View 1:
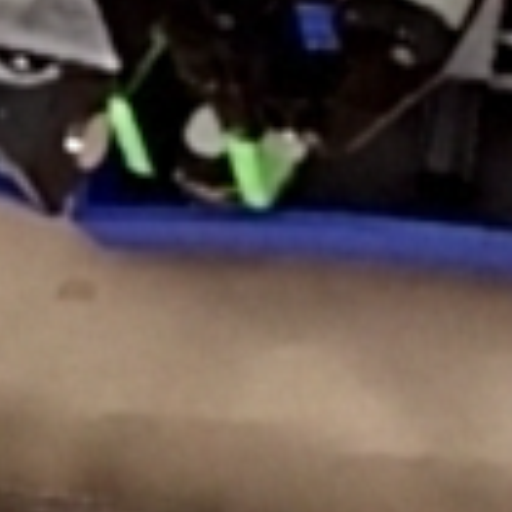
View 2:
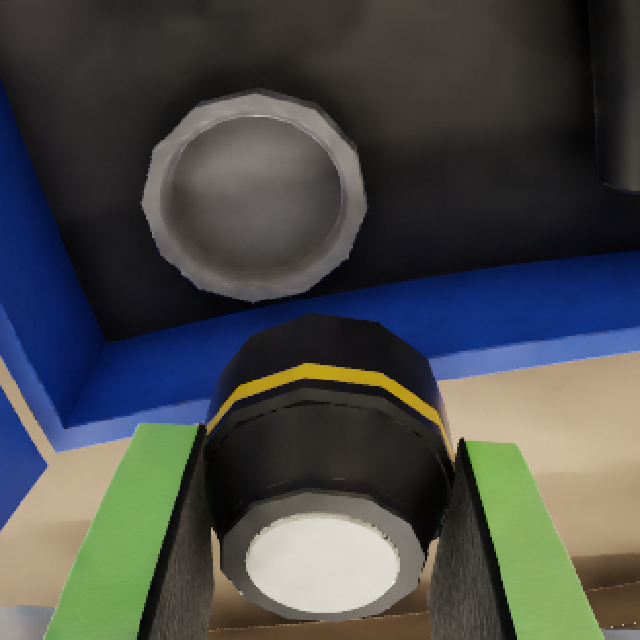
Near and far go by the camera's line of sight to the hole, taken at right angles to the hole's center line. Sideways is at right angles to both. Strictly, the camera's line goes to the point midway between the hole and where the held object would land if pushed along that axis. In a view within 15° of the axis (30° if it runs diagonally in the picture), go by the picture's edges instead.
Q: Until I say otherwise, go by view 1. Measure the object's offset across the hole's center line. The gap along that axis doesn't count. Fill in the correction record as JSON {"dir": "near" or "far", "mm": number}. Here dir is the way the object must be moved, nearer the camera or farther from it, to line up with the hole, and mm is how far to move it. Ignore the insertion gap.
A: {"dir": "far", "mm": 18.4}
